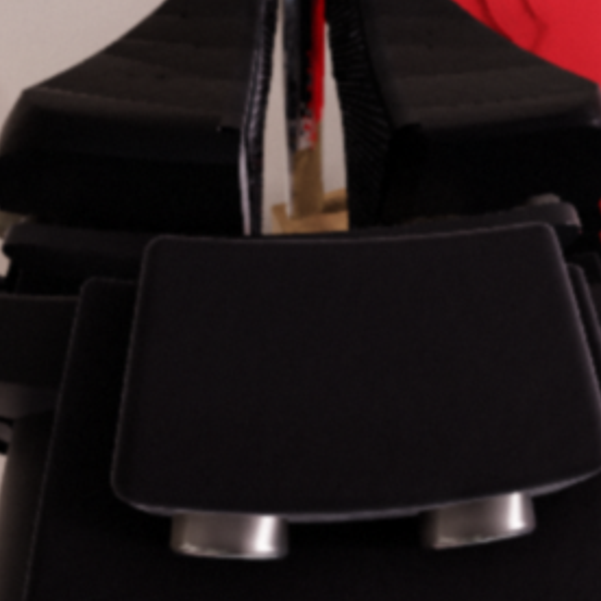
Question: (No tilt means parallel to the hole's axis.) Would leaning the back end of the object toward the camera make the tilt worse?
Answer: Yes
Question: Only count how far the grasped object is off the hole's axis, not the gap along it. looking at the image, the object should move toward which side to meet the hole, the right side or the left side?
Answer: the right side
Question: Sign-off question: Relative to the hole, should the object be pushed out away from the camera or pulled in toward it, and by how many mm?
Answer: Out away from the camera, 8.7 mm
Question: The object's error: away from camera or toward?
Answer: Toward the camera.
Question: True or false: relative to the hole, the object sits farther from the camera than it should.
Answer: False
